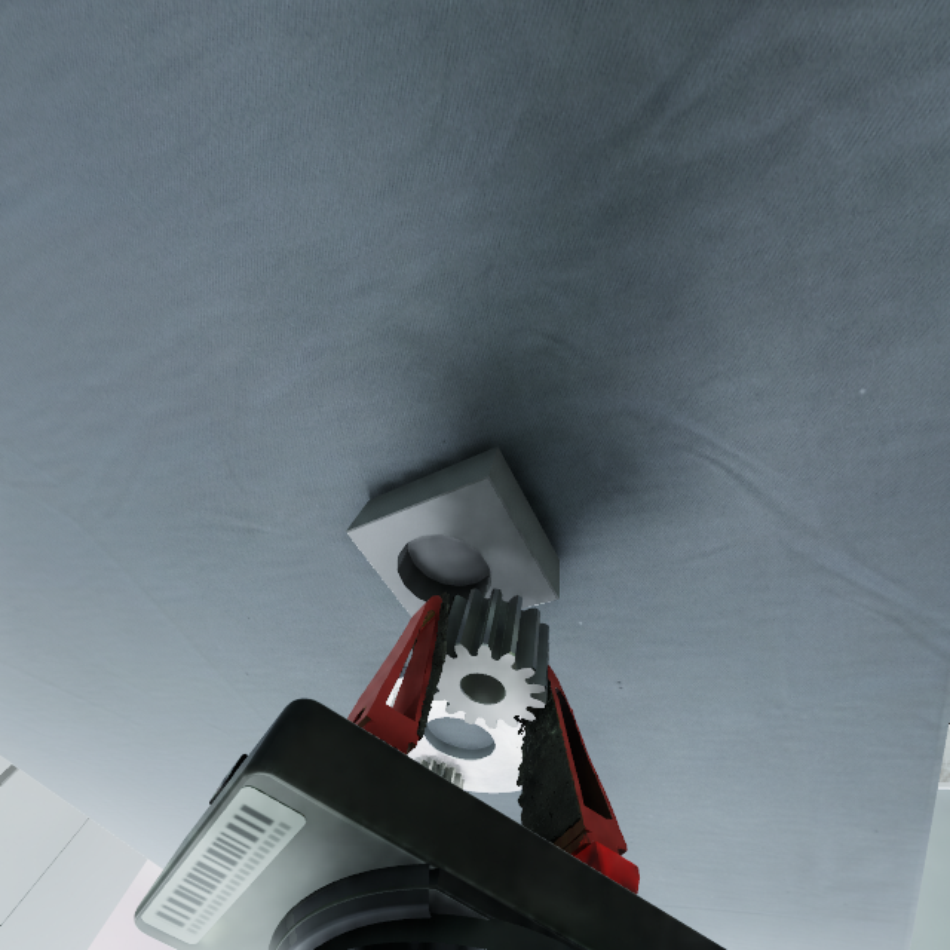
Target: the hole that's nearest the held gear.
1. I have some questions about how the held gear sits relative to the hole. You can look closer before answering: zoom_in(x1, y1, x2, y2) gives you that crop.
zoom_in(380, 460, 700, 780)
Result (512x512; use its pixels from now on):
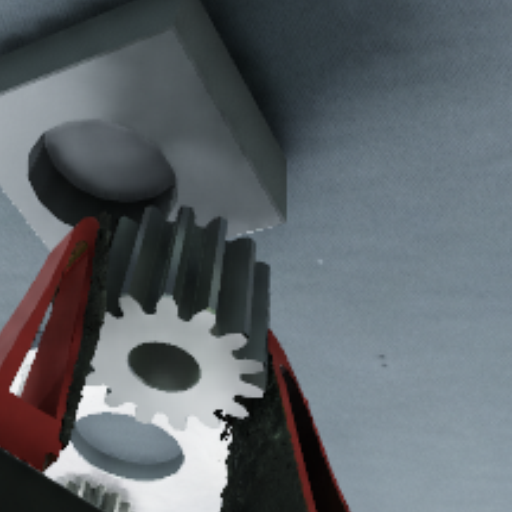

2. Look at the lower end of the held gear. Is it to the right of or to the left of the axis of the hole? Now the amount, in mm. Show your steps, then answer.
Leading end at [182, 271], hole at [101, 182]
Gap along the axis ≈ 27.1 mm
Pushed straight in, it lands at [195, 192]
Its miss has a component of 94.1 px right
Scale that way ≈ 3.59 px/mm
Offset = 94.1 / 3.59 = 26.2 mm
Answer: right, 26.2 mm

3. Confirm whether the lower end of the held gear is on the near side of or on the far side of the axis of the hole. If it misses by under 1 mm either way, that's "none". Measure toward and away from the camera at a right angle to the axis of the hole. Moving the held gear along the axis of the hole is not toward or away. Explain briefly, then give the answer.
Leading end at [182, 271], hole at [101, 182]
Gap along the axis ≈ 27.1 mm
Pushed straight in, it lands at [195, 192]
Its miss has a component of 15.4 px to the near side
Scale that way ≈ 2.65 px/mm
Offset = 15.4 / 2.65 = 5.8 mm
Answer: near side

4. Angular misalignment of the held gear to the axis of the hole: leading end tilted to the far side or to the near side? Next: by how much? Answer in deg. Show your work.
If it were straight, the held gear would be seen about 50° from end-on
It's seen about 48° from end-on
Its tail end leans 50 - 48 = 2° to the near side, so its leading end points to the far side
Answer: far side, 2°

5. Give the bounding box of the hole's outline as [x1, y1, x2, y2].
[27, 120, 177, 238]

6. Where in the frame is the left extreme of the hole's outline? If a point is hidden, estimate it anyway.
[27, 161]

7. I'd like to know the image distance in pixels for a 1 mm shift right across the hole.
3.5

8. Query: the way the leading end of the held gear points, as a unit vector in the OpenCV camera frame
[0.19, -0.46, 0.87]
